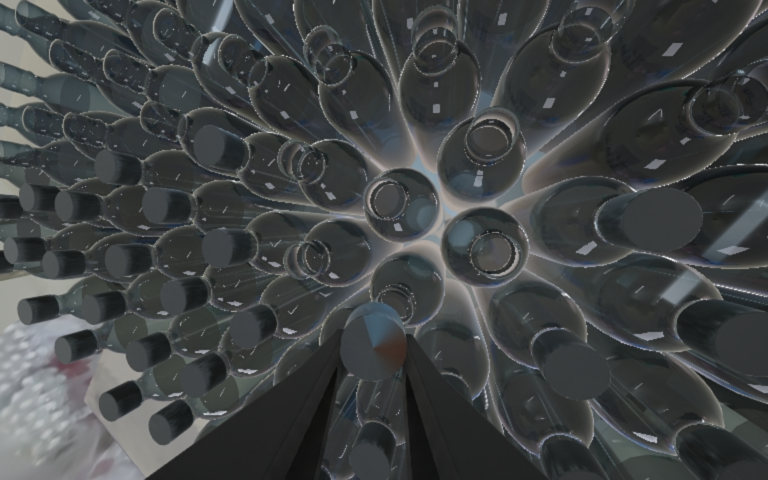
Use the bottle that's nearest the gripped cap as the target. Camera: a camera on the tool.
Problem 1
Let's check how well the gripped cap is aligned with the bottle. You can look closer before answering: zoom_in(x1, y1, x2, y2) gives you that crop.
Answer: zoom_in(300, 270, 410, 380)
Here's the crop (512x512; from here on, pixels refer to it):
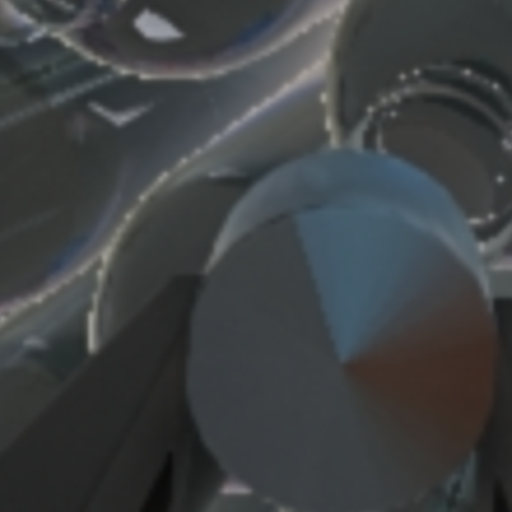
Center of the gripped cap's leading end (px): [347, 284]
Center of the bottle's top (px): [418, 202]
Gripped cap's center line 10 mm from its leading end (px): [343, 328]
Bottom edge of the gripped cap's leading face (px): [347, 419]
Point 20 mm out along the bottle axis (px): [376, 267]
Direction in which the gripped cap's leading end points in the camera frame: [-0.01, -0.02, 1.00]
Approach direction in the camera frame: [0.26, -0.06, 0.96]
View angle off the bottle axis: 25°
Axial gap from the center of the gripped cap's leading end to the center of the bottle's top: 30 mm
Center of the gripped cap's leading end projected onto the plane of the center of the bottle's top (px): [417, 183]
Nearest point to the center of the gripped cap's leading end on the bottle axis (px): [349, 308]

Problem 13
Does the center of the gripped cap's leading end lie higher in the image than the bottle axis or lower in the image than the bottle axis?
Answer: Higher

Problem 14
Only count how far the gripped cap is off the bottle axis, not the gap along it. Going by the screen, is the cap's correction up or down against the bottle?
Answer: The correction is down on the screen.

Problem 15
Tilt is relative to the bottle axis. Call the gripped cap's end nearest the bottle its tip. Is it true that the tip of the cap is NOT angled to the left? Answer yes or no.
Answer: no
